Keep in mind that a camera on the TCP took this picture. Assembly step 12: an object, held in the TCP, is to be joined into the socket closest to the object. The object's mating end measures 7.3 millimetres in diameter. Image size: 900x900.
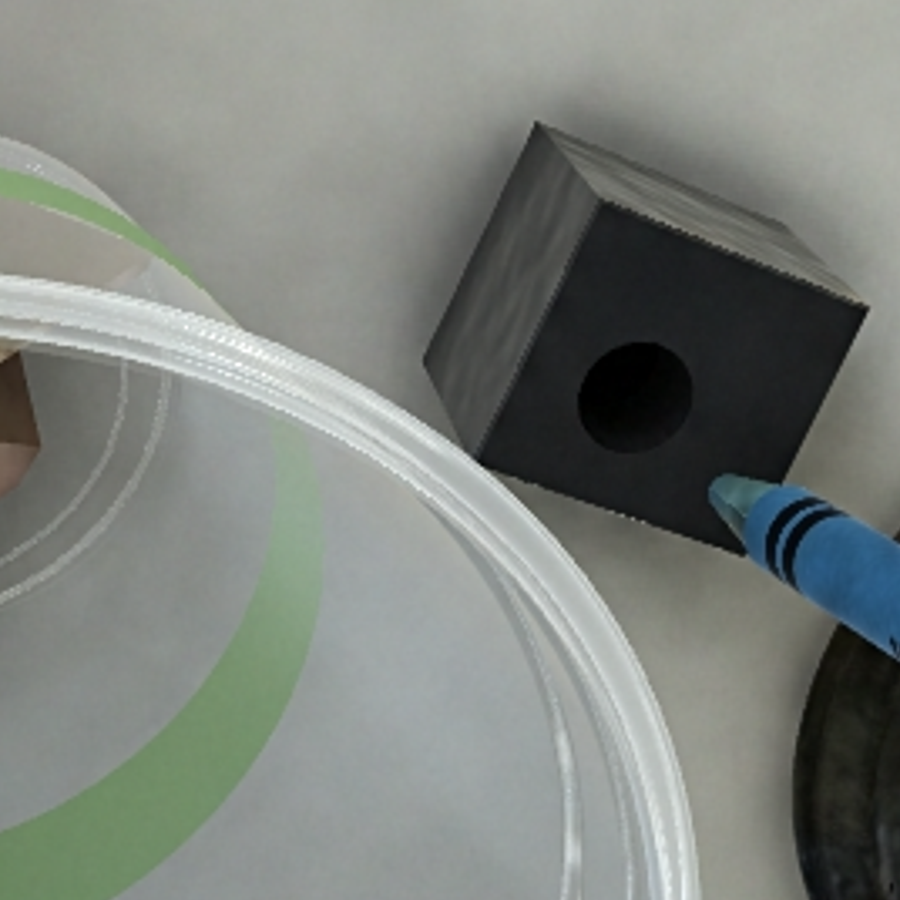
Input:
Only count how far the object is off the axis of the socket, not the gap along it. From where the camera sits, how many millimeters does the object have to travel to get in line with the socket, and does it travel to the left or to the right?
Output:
6 mm, to the left

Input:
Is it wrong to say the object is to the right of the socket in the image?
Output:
No

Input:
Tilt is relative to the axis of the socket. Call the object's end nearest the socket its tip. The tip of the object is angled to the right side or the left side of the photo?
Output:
It is angled to the left side.

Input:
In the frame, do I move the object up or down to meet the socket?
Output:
up

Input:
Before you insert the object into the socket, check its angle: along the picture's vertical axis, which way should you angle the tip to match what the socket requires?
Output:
Up

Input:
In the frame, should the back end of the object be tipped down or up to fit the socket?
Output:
down
